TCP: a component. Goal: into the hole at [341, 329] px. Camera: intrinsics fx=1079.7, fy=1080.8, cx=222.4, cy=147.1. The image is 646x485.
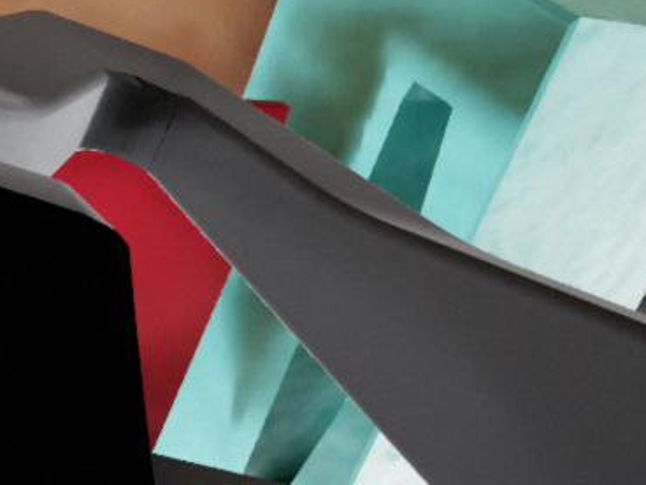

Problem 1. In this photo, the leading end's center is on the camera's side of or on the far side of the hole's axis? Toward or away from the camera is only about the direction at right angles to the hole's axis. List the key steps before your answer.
Leading end at (214, 309), hole at (341, 329)
Gap along the axis ≈ 9.2 mm
Pushed straight in, it lands at (292, 301)
Its miss has a component of 45.6 px away from the camera
Scale that way ≈ 7.16 px/mm
Offset = 45.6 / 7.16 = 6.4 mm
Final answer: Far side

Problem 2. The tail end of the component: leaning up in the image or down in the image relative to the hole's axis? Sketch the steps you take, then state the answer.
Leading end at (214, 309)
10 mm back along its center line: (110, 294)
If it were straight, that would be at (120, 318)
The difference has a component of 25.7 px up in the image
At about 11.79 px/mm, that's 25.7 / 11.79 = 2.2 mm
Its tail end leans asin(2.2 / 10) = 13° that way, so its leading end points down in the image
Final answer: Up

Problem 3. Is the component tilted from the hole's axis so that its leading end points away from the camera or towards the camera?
Towards

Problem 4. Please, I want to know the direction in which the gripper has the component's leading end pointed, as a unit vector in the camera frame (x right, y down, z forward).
[0.89, 0.19, 0.41]

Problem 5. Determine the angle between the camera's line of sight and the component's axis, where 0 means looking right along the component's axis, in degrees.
65°

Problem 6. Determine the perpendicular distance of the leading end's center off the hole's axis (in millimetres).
7.1 mm
